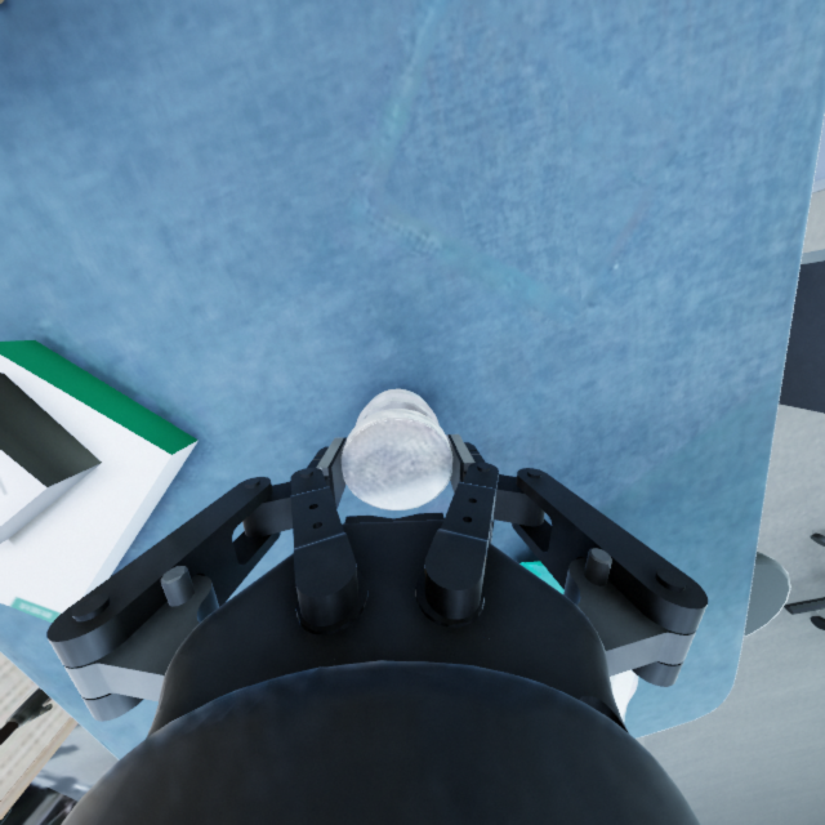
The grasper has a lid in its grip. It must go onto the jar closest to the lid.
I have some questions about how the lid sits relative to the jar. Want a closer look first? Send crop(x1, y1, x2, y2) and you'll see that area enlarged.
crop(290, 400, 440, 550)
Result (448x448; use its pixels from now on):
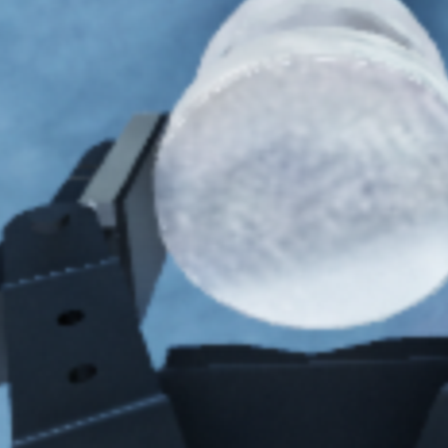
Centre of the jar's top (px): (322, 119)
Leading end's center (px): (322, 166)
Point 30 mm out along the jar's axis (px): (321, 188)
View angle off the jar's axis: 23°
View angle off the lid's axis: 33°
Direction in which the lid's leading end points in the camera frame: [-0.04, -0.41, 0.91]
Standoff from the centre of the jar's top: 21.4 mm
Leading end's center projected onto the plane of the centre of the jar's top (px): (323, 120)
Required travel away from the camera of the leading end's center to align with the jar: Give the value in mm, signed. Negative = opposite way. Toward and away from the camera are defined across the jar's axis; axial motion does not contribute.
-0.2
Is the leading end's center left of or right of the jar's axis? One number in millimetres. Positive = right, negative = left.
0.2
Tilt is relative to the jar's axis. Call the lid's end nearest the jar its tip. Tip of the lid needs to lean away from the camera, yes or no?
Yes
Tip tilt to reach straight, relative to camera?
7° away from the camera.
